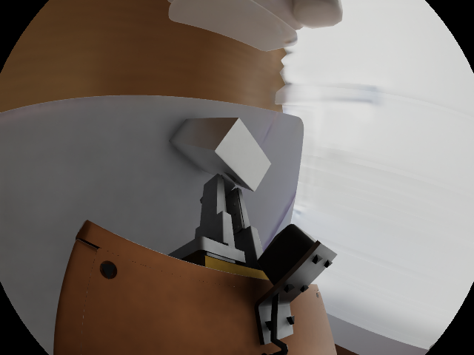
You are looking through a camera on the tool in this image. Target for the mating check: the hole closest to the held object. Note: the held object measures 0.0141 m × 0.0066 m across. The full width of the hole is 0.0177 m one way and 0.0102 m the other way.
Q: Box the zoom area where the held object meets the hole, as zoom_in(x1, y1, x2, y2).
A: zoom_in(180, 130, 280, 230)
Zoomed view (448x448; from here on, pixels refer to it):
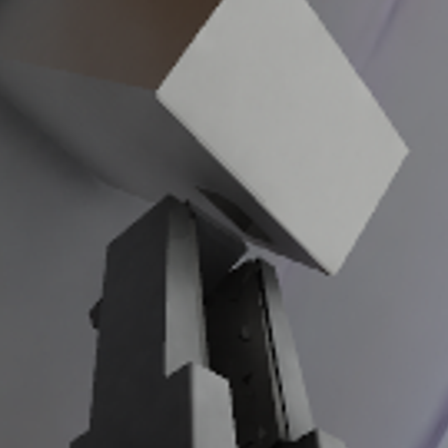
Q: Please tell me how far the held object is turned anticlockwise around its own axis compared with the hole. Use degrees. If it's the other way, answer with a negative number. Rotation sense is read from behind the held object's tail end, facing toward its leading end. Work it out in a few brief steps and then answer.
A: Across its leading end, its midline runs from (192, 208) to (246, 245)
Matched to the hole, that would run from (194, 211) to (244, 242)
So it's rolled about 9° anticlockwise
Answer: 9
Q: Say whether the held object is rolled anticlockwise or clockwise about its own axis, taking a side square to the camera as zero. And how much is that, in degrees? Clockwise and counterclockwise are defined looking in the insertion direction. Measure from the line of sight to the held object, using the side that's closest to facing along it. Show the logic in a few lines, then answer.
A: Across its leading end, its midline runs from (192, 208) to (246, 245)
Square to the camera, that would run from (190, 200) to (249, 253)
So it's rolled about 35° clockwise
Answer: 35° clockwise
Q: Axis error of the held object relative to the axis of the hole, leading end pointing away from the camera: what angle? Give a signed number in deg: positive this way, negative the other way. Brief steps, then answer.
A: If it were straight, the held object would be seen about 80° from end-on
It's seen about 101° from end-on
Its tail end leans 101 - 80 = 21° further from the camera, so its leading end points nearer to the camera
Answer: -21
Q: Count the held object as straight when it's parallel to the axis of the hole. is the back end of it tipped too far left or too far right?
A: left
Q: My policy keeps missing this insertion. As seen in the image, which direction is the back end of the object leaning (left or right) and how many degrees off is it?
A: Left, 9 degrees
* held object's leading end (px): (220, 227)
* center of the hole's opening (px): (238, 217)
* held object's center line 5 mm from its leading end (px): (201, 247)
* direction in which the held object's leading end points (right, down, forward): [0.66, -0.74, -0.14]
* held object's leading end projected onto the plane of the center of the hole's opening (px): (230, 210)
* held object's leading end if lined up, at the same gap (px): (227, 234)
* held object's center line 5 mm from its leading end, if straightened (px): (204, 250)
